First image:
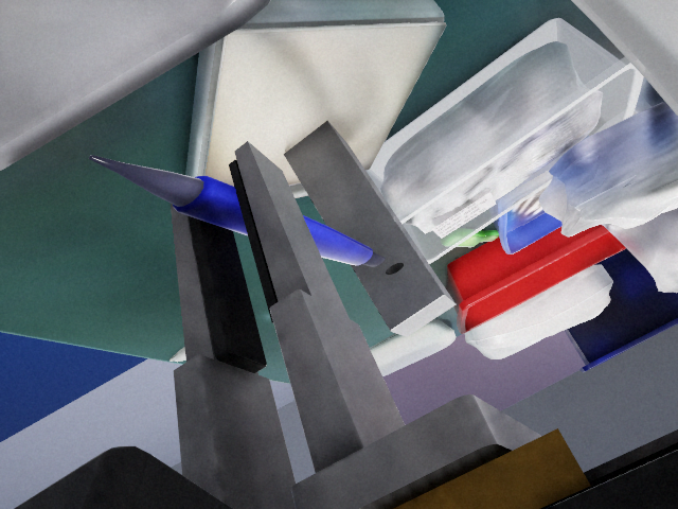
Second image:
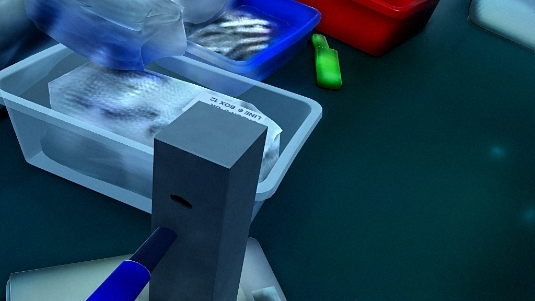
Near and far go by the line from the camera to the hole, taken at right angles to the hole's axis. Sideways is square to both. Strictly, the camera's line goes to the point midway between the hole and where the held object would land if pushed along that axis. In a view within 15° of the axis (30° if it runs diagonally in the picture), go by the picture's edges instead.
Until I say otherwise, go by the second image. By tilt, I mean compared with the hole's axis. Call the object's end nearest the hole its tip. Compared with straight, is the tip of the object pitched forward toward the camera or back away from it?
The tip is pitched back away from the camera.
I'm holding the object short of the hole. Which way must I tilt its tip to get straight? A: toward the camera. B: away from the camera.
A
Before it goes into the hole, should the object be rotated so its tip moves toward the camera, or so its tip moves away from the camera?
It should be rotated so its tip moves toward the camera.
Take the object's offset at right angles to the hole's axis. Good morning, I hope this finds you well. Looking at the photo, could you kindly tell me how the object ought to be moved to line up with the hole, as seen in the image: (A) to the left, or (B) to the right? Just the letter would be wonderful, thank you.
A
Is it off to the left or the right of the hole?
right
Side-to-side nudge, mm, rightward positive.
-3.6 mm
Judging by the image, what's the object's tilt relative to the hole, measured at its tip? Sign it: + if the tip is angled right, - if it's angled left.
-2°
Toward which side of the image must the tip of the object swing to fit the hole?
Right
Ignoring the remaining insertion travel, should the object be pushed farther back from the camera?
No.
